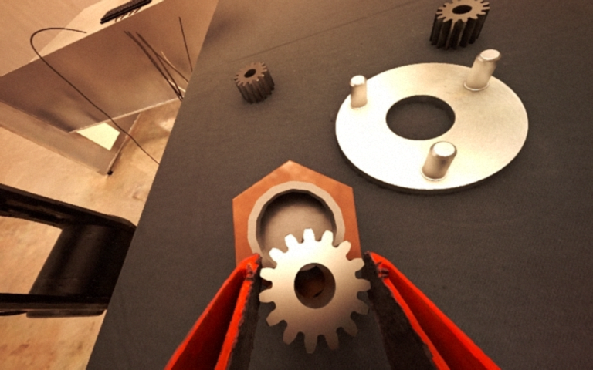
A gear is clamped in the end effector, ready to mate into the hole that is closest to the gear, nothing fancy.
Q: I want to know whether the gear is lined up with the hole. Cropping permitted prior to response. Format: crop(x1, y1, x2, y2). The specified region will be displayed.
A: crop(180, 60, 490, 370)
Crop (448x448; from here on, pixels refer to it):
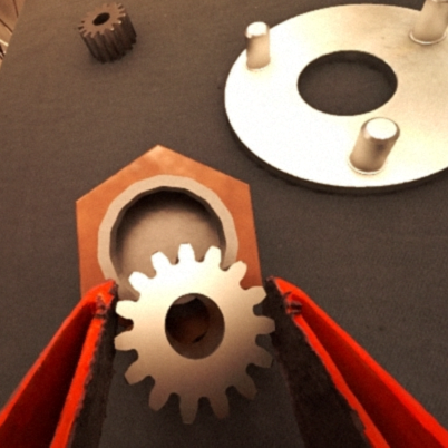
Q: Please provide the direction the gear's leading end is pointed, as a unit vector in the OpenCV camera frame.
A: [-0.02, 0.35, 0.94]
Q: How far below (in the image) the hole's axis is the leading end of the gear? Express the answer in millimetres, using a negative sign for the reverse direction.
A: 24.1
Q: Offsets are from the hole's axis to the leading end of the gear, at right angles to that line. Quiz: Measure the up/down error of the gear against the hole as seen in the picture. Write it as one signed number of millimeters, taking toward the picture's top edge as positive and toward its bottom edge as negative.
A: -24.1 mm
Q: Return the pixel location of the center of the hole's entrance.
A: [167, 244]
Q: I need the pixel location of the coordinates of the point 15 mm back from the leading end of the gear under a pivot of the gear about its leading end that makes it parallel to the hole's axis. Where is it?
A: [191, 334]
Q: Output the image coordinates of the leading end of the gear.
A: [187, 319]
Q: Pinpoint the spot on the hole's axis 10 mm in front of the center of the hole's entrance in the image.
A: [168, 246]
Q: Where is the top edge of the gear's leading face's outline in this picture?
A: [185, 254]
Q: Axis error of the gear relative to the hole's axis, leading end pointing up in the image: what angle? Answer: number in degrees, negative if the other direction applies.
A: -13
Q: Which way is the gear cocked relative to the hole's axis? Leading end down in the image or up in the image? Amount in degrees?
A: 13° down
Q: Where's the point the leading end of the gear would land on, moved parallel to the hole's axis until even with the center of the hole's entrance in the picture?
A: [185, 313]
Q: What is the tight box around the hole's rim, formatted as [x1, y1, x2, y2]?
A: [109, 186, 226, 305]
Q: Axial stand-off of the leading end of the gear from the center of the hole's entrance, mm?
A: Unclear when looking along the axis: probably 1 to 14 mm. A side view would settle it.
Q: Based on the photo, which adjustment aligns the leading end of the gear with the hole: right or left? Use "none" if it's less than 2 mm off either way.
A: left
